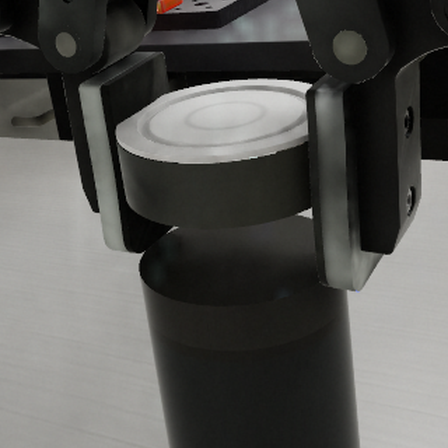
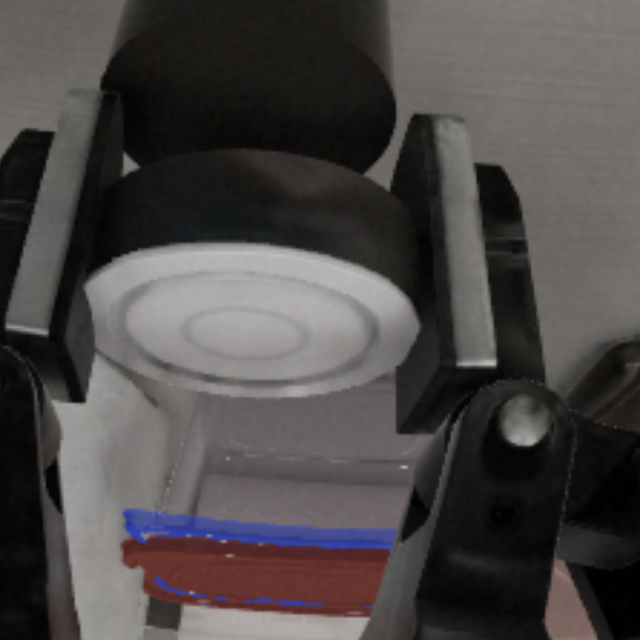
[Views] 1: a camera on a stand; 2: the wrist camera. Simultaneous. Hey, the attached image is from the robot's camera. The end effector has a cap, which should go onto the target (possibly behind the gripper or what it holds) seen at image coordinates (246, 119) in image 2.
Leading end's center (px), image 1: (233, 179)
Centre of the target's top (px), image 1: (239, 253)
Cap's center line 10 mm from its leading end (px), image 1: (227, 129)
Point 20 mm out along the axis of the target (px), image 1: (227, 159)
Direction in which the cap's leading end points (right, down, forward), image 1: [0.15, 0.92, 0.35]
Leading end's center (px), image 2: (253, 245)
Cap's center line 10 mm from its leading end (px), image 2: (247, 315)
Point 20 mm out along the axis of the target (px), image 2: (231, 243)
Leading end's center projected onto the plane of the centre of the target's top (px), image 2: (264, 138)
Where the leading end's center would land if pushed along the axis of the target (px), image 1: (244, 263)
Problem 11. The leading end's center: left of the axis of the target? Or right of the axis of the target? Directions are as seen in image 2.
Right
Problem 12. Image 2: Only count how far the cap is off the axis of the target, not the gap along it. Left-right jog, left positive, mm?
2.8 mm
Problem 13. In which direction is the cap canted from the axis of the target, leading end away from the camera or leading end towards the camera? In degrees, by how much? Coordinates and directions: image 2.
1 degree towards
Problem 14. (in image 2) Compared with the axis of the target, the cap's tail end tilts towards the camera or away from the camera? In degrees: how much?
1 degree away
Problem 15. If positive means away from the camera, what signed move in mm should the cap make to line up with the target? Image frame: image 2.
-3.7 mm
